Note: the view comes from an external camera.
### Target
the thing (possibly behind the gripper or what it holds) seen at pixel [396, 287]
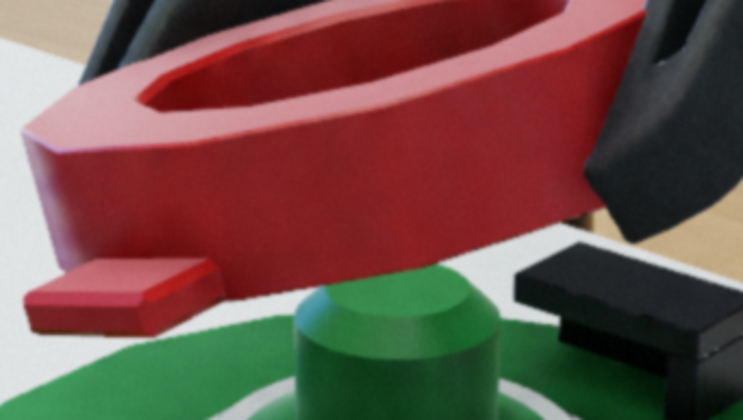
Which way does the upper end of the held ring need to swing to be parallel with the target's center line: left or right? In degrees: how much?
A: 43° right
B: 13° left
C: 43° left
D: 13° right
D

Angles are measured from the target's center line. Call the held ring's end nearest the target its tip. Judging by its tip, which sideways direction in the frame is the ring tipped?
Right

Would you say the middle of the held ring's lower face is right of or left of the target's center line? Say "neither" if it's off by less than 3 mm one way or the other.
neither

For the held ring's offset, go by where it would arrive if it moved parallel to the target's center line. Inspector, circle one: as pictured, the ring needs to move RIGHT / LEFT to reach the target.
Right

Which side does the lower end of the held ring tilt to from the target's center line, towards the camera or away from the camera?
towards

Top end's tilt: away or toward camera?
away
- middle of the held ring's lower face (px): (388, 187)
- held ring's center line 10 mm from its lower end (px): (364, 85)
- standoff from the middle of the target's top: 1.03 cm
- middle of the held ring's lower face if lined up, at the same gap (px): (397, 187)
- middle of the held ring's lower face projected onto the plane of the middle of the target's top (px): (388, 287)
